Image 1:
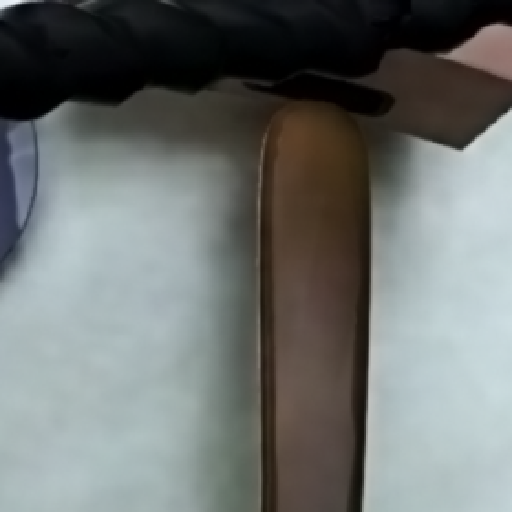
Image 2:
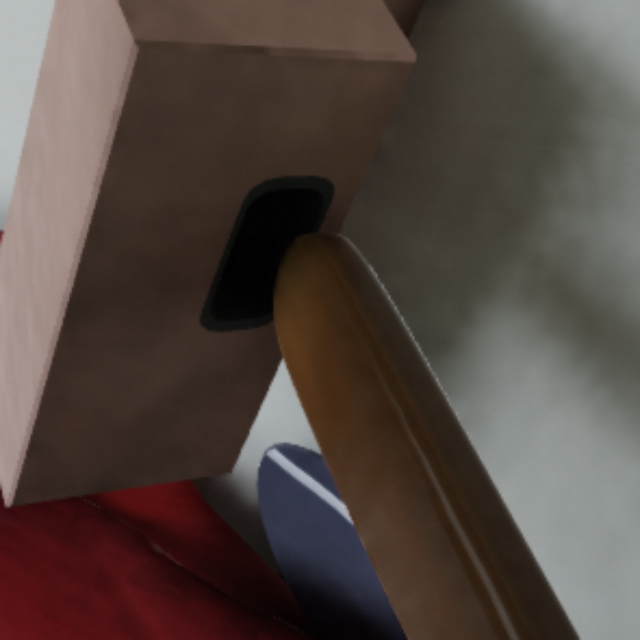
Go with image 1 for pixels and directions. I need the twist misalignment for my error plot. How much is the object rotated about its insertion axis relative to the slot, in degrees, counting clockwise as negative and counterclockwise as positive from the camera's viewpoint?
2°
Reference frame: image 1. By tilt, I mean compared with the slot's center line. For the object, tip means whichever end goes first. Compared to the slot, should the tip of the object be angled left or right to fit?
Right.
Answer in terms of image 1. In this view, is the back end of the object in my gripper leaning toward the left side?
No
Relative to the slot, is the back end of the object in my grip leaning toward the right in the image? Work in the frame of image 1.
Yes
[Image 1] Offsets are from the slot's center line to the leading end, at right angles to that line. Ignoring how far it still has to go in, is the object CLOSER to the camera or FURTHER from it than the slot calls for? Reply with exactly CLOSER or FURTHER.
FURTHER
